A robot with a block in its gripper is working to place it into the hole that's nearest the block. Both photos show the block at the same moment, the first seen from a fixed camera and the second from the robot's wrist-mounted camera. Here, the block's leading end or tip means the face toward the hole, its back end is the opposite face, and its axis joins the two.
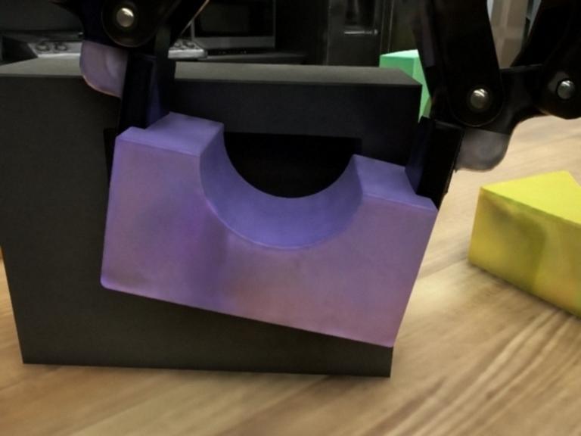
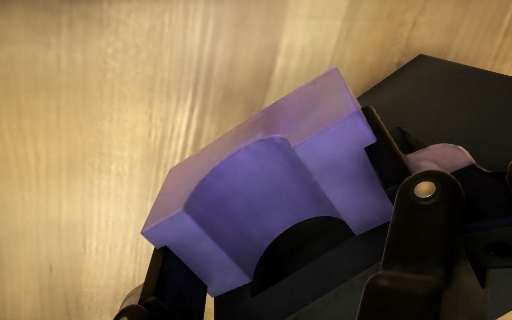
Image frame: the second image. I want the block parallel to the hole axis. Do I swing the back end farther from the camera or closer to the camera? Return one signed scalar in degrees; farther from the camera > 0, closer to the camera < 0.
1.0
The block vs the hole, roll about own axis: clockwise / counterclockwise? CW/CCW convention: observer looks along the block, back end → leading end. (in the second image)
clockwise
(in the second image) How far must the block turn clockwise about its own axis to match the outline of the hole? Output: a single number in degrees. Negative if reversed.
-11.0
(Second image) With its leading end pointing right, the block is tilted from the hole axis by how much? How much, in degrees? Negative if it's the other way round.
-0.7
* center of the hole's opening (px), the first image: (232, 196)
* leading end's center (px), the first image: (271, 199)
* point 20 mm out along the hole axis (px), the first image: (223, 220)
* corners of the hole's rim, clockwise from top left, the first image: (101, 127), (362, 135), (353, 259), (114, 252)
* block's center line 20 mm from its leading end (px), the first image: (266, 223)
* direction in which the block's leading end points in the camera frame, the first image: [0.04, -0.35, 0.93]
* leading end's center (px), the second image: (300, 219)
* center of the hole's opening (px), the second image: (331, 204)
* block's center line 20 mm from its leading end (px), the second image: (270, 181)
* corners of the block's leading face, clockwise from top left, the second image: (224, 226), (383, 143), (420, 209), (211, 301)
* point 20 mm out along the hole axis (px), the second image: (302, 165)
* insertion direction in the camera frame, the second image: [0.58, 0.72, 0.38]
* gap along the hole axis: 2 mm
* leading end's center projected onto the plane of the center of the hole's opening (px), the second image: (303, 223)
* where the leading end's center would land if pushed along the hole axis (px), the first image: (272, 197)
